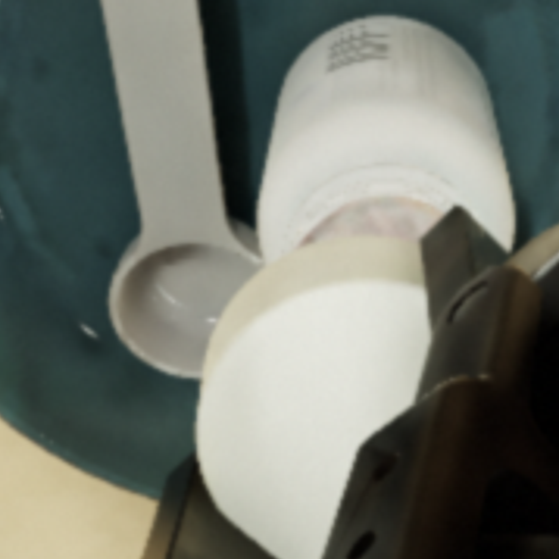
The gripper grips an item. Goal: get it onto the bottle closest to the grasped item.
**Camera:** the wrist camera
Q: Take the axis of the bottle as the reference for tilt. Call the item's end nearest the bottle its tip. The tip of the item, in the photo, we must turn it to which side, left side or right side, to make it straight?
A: right
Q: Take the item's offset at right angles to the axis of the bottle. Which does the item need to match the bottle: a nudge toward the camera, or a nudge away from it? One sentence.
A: It needs a nudge away from the camera.
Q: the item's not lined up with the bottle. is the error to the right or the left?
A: to the left
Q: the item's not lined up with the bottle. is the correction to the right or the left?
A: to the right
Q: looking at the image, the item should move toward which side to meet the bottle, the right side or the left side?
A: the right side
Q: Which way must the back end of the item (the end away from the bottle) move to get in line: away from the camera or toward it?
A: Away from the camera
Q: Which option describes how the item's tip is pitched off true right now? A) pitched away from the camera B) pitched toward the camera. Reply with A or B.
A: A
